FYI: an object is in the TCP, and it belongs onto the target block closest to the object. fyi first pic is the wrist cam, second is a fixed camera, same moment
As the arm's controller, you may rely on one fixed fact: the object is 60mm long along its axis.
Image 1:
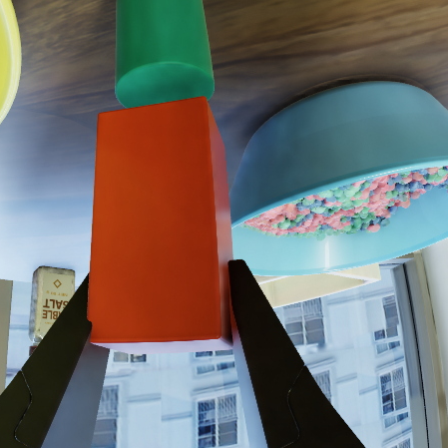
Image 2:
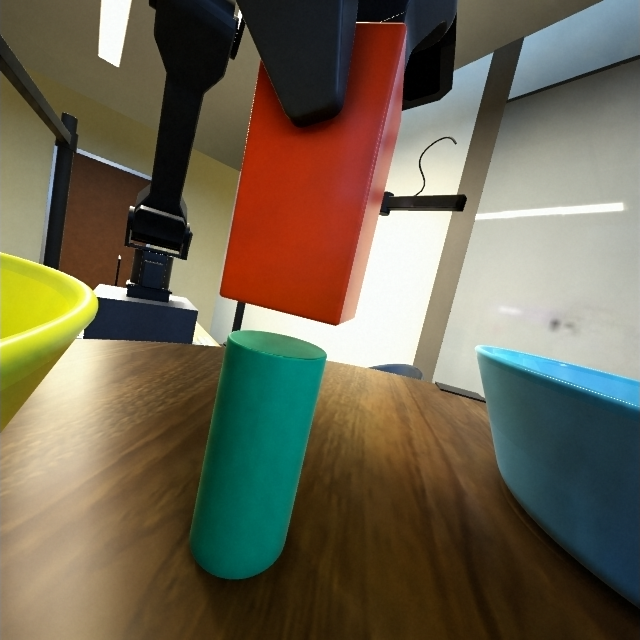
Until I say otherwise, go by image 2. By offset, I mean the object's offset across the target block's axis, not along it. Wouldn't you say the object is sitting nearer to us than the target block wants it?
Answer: Yes
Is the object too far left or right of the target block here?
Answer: right
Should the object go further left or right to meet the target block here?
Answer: left
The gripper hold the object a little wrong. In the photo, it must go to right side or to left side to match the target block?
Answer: Left side
